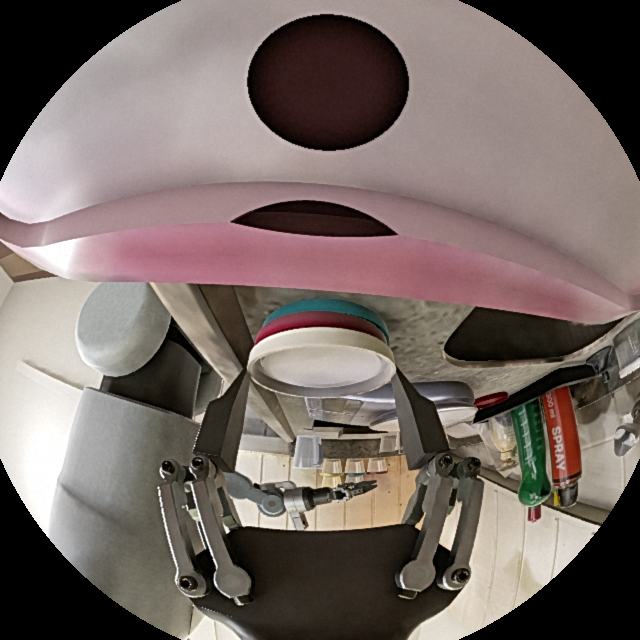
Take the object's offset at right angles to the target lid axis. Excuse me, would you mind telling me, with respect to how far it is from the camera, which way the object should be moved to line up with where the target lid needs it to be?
Farther from the camera

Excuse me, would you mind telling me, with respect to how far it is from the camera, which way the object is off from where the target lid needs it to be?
Too near the camera
